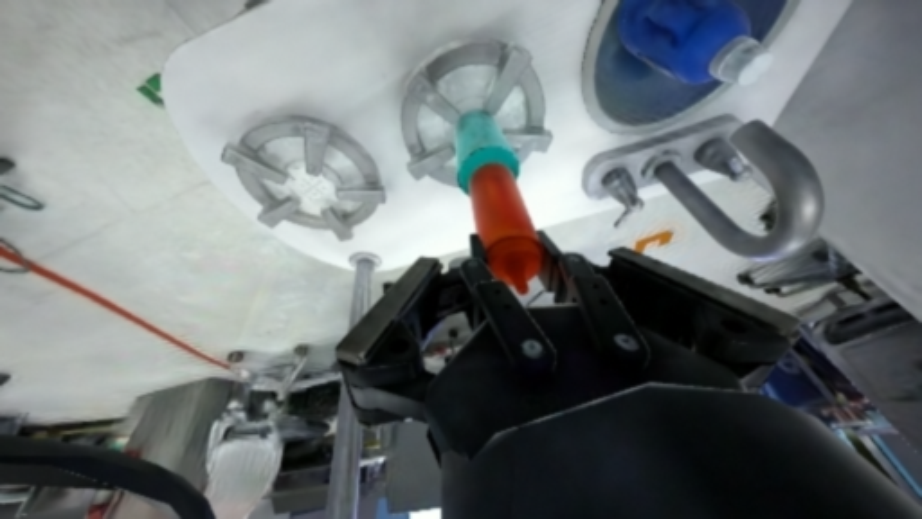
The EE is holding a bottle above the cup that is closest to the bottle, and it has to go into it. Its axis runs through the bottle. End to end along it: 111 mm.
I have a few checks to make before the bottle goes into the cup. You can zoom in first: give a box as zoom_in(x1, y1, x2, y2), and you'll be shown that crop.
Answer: zoom_in(340, 80, 620, 360)
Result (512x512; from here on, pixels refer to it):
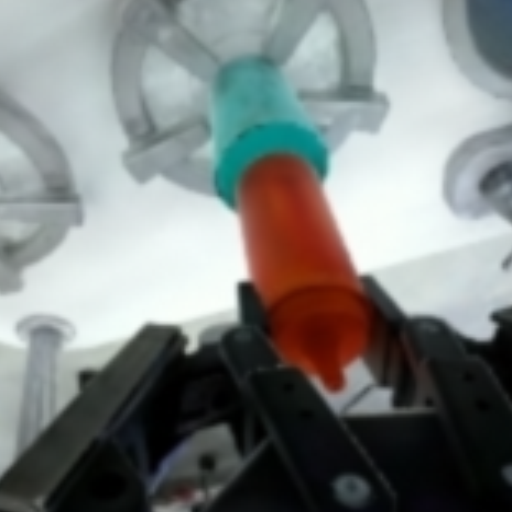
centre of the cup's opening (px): [272, 175]
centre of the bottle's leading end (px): [276, 191]
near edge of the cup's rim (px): [258, 127]
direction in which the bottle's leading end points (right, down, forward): [-0.05, -0.66, 0.75]
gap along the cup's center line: 0.004 m
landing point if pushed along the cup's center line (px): [275, 185]

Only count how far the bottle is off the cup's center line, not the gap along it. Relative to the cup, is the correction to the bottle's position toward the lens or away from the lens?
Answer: Toward the lens

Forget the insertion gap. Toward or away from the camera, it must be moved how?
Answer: Toward the camera

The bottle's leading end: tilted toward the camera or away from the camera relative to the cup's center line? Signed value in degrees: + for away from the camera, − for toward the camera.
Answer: 12.2

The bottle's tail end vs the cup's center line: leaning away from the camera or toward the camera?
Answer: toward
